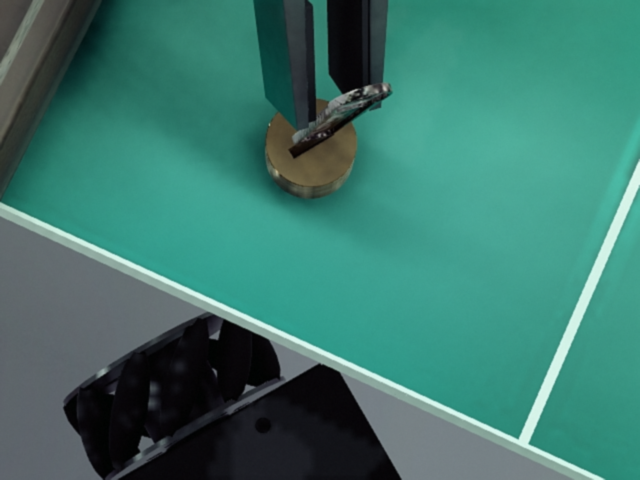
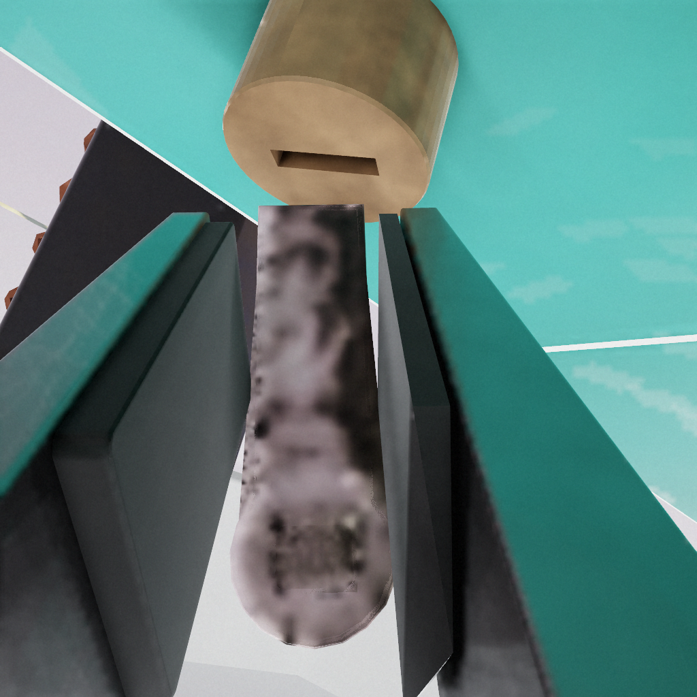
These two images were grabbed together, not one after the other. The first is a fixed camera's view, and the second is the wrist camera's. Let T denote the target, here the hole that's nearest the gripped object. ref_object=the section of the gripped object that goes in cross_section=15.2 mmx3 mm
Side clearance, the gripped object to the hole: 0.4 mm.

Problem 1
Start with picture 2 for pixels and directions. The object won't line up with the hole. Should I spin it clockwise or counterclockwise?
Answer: Spin it 13° counterclockwise.

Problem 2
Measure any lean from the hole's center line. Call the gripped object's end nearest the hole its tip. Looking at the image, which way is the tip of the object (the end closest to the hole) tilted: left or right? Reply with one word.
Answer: left

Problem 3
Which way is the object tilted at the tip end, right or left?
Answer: Left
